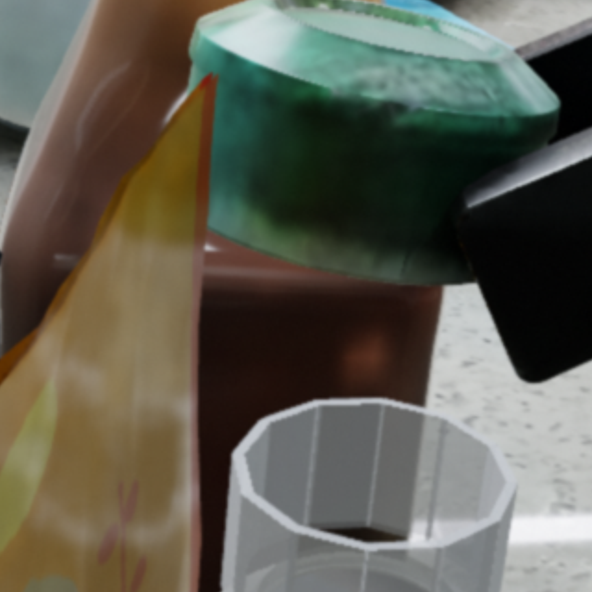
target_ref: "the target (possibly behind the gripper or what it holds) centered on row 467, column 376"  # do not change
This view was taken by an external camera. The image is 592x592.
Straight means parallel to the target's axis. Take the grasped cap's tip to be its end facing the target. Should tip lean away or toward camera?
away
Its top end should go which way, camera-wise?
Toward the camera.
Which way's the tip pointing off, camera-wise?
Toward the camera.
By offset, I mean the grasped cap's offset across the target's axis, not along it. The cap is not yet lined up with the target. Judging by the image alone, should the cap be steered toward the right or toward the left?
Toward the right
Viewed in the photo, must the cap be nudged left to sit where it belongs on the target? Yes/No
No
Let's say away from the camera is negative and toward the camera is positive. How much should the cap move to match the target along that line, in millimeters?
+1 mm
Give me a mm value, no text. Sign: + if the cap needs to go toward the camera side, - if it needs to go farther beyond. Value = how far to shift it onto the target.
1
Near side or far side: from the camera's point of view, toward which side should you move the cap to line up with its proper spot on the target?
Near side
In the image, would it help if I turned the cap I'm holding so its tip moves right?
Yes
